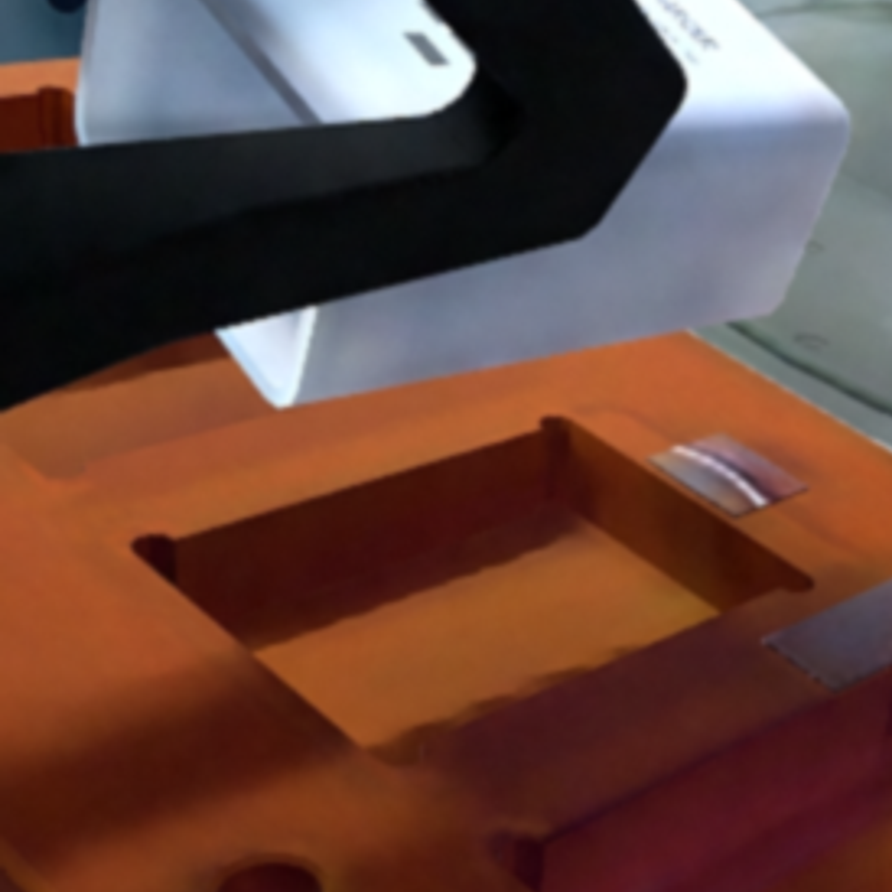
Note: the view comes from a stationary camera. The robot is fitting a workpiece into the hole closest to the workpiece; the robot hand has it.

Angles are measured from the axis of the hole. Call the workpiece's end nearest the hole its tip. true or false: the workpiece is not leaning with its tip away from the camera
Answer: false

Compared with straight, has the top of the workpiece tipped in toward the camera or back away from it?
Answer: It has tipped 11.3 degrees in toward the camera.

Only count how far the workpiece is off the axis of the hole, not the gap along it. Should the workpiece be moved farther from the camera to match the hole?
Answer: No

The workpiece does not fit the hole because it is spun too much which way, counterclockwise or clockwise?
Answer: clockwise

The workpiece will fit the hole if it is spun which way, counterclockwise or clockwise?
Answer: counterclockwise

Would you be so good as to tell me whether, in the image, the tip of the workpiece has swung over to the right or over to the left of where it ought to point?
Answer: It has swung 9.8° over to the left.

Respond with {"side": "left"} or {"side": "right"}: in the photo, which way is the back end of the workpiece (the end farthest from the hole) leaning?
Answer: {"side": "right"}

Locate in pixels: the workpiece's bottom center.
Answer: [449, 241]

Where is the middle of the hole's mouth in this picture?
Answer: [489, 563]

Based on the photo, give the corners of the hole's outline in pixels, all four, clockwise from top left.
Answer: [119, 543], [562, 411], [823, 582], [389, 773]

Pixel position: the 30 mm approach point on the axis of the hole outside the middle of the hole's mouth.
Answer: [509, 260]

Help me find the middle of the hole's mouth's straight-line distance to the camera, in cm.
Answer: 17.5 cm

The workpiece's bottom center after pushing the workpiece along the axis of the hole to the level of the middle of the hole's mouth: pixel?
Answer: [433, 550]

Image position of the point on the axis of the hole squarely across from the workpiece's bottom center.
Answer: [509, 256]
